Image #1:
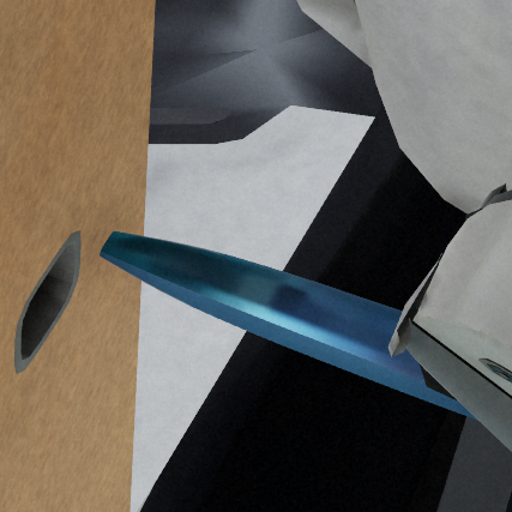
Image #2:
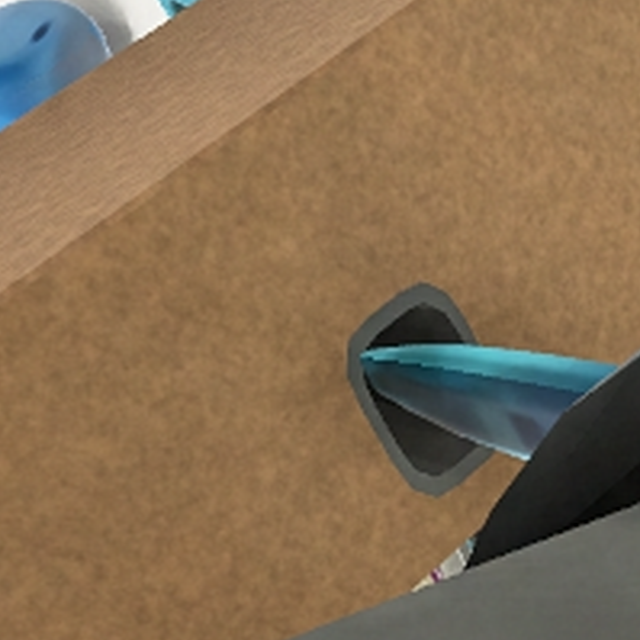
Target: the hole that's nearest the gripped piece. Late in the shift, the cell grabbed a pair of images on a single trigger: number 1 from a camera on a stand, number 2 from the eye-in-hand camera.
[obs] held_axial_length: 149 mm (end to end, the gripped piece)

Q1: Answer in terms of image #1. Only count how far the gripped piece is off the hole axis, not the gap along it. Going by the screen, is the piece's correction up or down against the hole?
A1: The correction is down on the screen.
